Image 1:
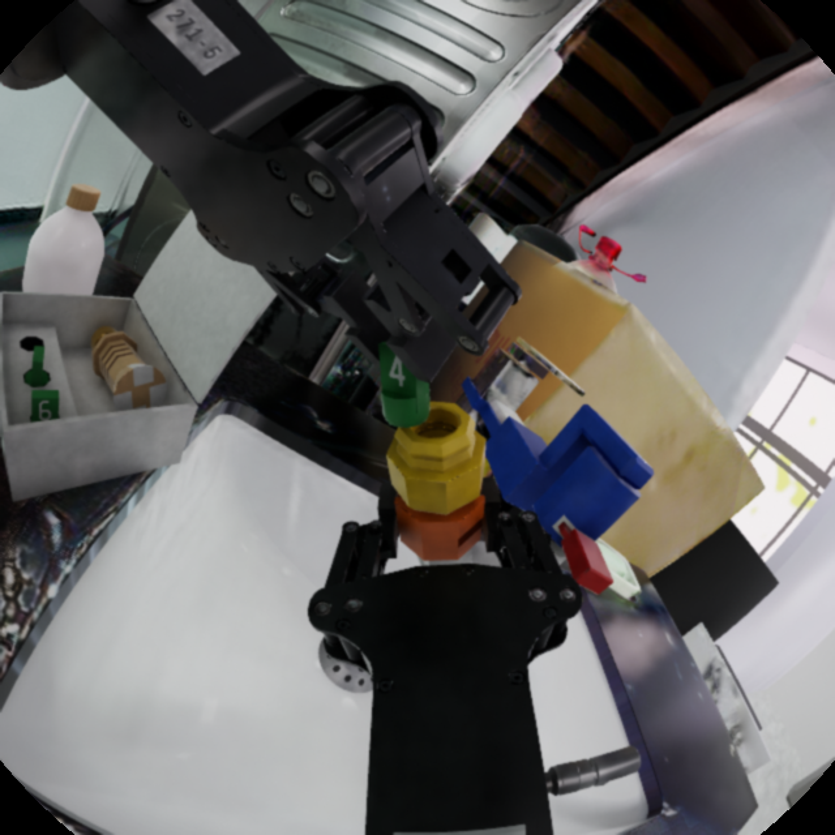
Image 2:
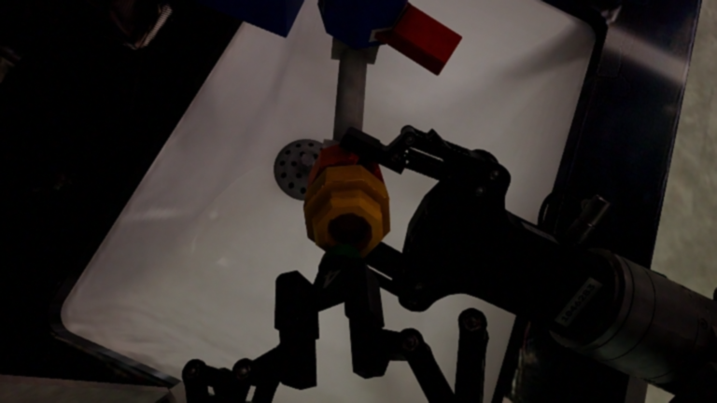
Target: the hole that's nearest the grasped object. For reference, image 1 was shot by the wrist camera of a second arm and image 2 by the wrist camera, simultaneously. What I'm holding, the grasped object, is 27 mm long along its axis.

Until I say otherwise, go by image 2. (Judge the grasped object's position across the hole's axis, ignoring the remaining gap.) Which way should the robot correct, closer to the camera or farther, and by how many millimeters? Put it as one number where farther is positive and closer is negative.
-9.7 mm
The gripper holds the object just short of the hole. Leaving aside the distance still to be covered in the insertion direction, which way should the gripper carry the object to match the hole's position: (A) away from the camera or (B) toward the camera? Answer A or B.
B
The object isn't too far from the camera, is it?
Yes, it is.
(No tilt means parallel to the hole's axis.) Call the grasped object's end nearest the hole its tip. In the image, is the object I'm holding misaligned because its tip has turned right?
Yes
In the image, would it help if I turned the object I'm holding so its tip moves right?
No
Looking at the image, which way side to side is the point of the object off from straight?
Right
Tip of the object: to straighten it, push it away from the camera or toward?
Toward
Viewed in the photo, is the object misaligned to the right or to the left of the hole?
Left
